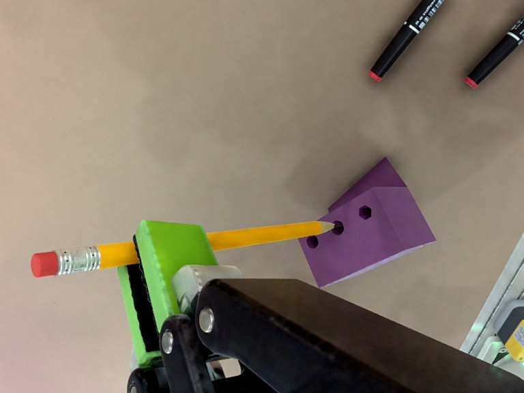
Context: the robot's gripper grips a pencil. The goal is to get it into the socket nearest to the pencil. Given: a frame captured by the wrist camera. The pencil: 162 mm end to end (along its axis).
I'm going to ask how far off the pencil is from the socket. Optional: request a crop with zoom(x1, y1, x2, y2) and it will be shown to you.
zoom(290, 180, 390, 280)
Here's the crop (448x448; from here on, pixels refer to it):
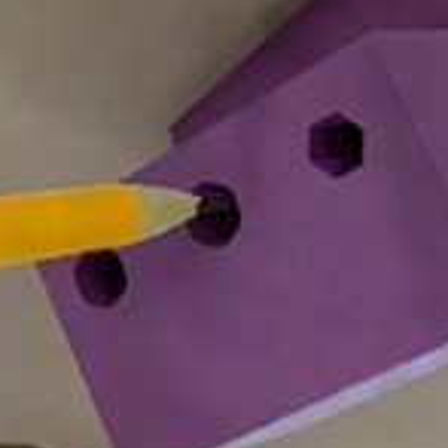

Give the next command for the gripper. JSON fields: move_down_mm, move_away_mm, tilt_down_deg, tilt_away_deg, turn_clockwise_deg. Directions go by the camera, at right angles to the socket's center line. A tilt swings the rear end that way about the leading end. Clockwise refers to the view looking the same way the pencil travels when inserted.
{"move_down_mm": 1.6, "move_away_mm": 5.0, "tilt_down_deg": 0, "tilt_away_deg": 0, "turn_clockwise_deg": 0}
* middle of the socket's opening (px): [211, 214]
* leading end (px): [231, 199]
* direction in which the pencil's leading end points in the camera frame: [0.67, -0.02, 0.74]
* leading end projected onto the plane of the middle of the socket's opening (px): [242, 197]
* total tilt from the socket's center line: 0°
